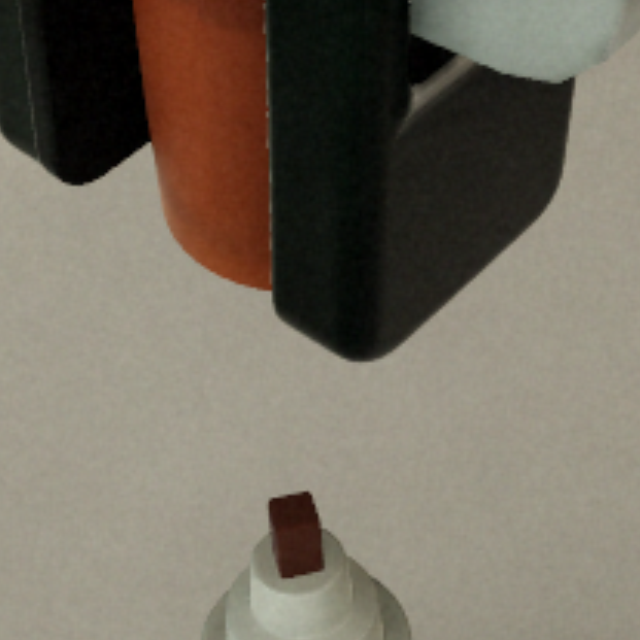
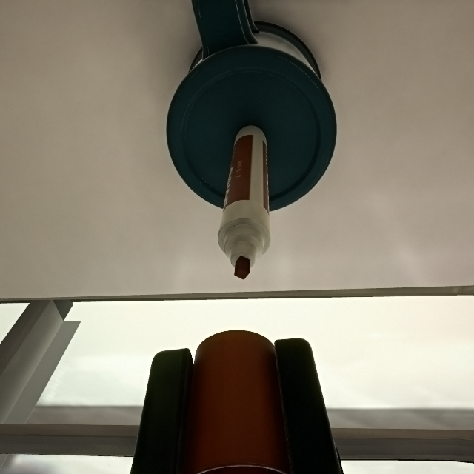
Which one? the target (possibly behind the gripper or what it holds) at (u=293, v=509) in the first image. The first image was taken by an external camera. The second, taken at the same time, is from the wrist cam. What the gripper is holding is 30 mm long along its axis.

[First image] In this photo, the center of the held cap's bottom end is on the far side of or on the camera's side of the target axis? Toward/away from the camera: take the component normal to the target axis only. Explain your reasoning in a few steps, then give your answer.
The first image: leading end at (296, 195), target at (293, 509)
The second image: leading end at (236, 355), target at (241, 274)
Let g be the gap along the axis, d the offset away from the first image's camera, and s the offset to the right in the first image
s ≈ 2.1 mm
In the first image it looks 21.0 mm out along the axis: 0.65 g + 0.76 d - 0.01 s = 21.0
In the second image it looks 18.1 mm out along the axis: 0.66 g - 0.46 d - 0.6 s = 18.1
Solving: g = 30.5 mm, d = 1.6 mm
Answer: Far side
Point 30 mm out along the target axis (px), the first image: (267, 220)
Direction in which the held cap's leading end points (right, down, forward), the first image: [0.00, 0.61, 0.79]
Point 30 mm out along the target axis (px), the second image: (236, 361)
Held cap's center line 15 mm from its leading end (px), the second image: (237, 423)
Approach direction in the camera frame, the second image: [0.06, -0.58, 0.82]
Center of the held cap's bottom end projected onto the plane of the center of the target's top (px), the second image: (242, 267)
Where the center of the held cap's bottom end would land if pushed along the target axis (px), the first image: (318, 490)
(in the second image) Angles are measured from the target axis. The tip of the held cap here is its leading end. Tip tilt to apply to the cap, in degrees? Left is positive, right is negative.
-5°
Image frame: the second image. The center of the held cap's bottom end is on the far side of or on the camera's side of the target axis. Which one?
Camera's side
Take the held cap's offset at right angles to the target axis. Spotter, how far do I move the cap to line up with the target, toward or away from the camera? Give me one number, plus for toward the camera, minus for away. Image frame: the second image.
-2.7 mm
